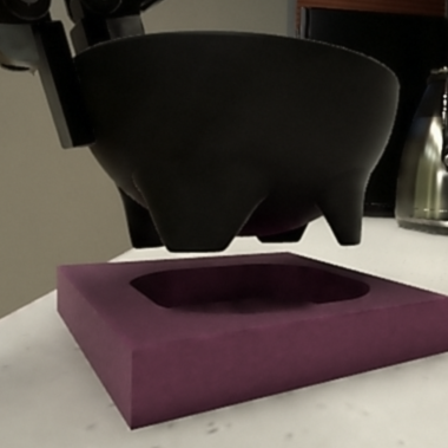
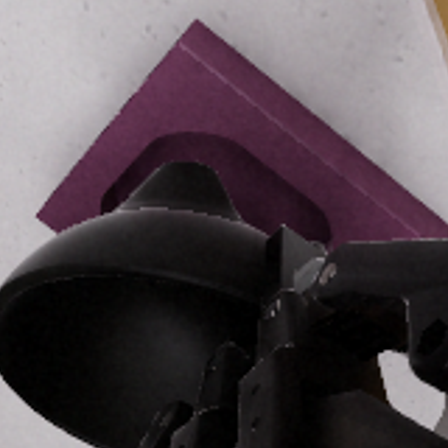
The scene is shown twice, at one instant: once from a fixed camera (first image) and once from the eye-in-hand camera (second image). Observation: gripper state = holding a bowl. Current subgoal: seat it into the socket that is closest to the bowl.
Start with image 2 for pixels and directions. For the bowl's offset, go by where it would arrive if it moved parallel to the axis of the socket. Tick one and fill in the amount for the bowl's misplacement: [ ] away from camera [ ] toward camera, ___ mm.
Toward camera, 3.4 mm

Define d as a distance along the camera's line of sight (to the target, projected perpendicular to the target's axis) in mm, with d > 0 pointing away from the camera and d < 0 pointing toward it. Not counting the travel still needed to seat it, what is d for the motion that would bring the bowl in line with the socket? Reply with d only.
3.4

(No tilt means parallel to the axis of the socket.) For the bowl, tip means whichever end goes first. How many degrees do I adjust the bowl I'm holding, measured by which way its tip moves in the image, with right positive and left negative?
6°

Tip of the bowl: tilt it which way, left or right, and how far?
6° to the right

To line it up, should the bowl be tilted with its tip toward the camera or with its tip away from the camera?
Tilt it 3° with its tip away from the camera.

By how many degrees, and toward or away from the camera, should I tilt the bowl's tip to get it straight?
3 degrees, away from the camera.
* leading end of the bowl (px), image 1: (246, 246)
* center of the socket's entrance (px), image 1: (252, 283)
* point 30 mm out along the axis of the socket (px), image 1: (254, 207)
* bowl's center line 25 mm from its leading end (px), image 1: (245, 183)
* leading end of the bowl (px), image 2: (204, 253)
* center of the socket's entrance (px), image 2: (211, 234)
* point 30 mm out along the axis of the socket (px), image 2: (189, 287)
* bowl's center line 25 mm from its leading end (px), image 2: (190, 305)
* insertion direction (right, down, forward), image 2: [0.25, -0.43, 0.87]
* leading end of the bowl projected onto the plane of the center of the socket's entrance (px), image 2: (215, 228)
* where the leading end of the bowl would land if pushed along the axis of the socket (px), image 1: (245, 284)
